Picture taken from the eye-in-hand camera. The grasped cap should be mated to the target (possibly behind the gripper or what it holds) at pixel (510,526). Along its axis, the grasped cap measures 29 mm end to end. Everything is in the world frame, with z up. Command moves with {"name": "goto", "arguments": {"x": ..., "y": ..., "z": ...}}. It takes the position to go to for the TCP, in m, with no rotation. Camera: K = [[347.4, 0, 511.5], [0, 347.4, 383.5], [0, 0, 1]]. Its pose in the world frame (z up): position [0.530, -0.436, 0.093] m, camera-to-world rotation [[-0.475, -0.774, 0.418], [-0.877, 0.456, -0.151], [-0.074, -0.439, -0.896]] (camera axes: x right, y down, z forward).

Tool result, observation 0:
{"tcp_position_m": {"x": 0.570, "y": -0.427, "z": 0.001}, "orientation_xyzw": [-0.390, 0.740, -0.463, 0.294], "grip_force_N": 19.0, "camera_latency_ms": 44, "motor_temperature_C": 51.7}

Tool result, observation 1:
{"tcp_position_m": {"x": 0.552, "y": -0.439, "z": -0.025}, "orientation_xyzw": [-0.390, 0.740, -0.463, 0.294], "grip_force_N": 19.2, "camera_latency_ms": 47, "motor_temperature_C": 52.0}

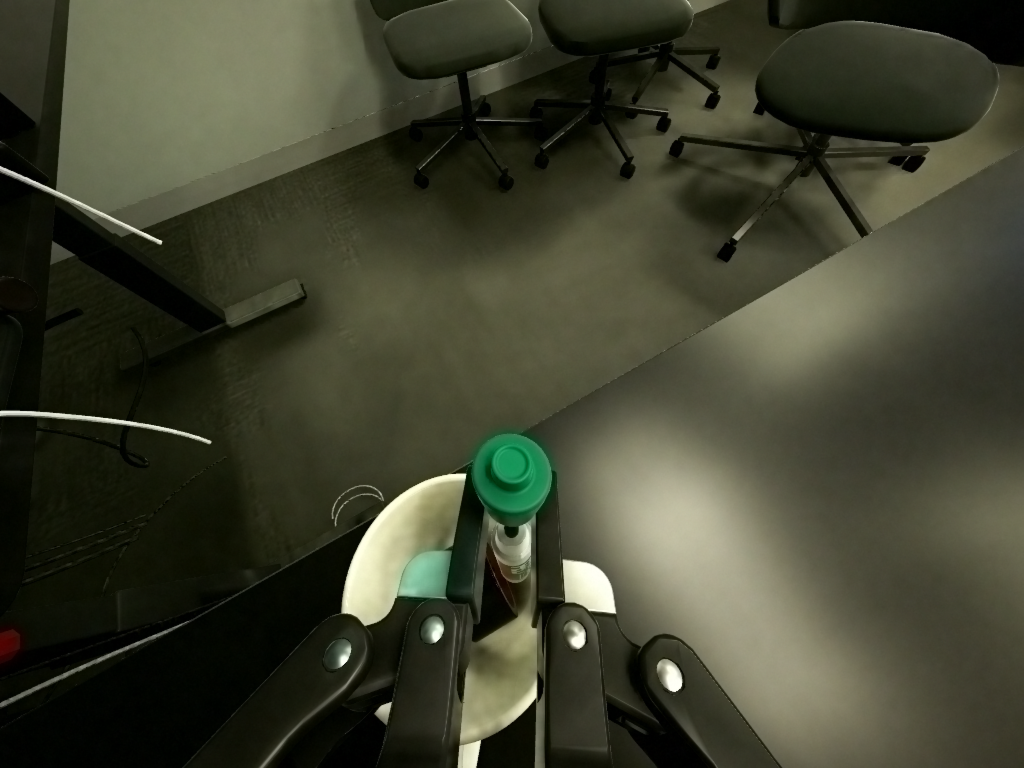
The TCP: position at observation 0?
{"x": 0.570, "y": -0.427, "z": 0.001}

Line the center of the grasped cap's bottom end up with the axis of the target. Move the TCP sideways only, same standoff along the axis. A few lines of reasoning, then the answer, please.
Now at {"x": 0.552, "y": -0.439, "z": -0.025}
Move by {"x": -0.005, "y": 0.005, "z": 0.000}
x: 0.552 - 0.005 = 0.547
y: -0.439 + 0.005 = -0.434
z: -0.025 + 0.000 = -0.025
Answer: {"name": "goto", "arguments": {"x": 0.547, "y": -0.434, "z": -0.025}}
